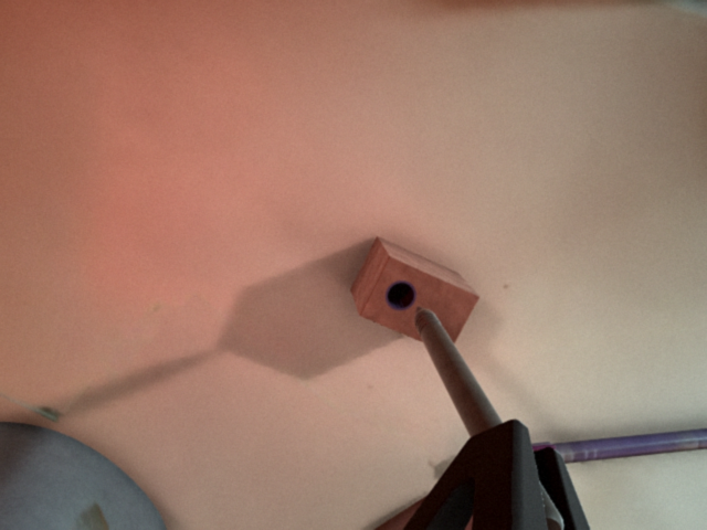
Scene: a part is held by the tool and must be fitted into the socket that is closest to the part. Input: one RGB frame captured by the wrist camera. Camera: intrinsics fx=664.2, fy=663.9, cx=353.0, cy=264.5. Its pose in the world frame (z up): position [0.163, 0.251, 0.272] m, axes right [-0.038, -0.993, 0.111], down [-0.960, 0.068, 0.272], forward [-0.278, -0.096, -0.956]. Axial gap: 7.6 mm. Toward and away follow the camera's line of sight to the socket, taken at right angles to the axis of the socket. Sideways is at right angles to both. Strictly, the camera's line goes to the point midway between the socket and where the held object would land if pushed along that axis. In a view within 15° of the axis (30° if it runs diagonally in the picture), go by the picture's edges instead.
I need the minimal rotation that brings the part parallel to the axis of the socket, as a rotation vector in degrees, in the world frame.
[3, -3, 0]
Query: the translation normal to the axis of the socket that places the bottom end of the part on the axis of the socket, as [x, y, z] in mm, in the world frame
[2.4, 5.0, 0.0]
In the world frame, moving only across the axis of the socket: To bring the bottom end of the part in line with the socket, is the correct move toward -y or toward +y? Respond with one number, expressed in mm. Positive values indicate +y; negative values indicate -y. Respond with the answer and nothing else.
5.0
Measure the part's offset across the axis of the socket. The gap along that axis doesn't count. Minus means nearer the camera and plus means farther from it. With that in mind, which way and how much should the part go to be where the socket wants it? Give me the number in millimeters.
-4.5 mm
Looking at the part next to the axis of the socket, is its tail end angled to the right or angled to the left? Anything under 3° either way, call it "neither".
neither
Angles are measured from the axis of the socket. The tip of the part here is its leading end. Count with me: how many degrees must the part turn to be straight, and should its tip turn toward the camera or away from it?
4 degrees, toward the camera.
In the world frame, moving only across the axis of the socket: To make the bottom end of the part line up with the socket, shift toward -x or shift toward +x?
+x
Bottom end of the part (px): [417, 307]
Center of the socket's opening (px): [400, 295]
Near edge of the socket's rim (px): [394, 284]
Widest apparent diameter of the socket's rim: 27 px
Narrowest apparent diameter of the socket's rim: 25 px
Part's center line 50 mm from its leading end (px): [444, 354]
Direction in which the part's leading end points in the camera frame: [-0.06, -0.22, 0.97]
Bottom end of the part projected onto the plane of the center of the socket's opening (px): [413, 300]
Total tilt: 4°
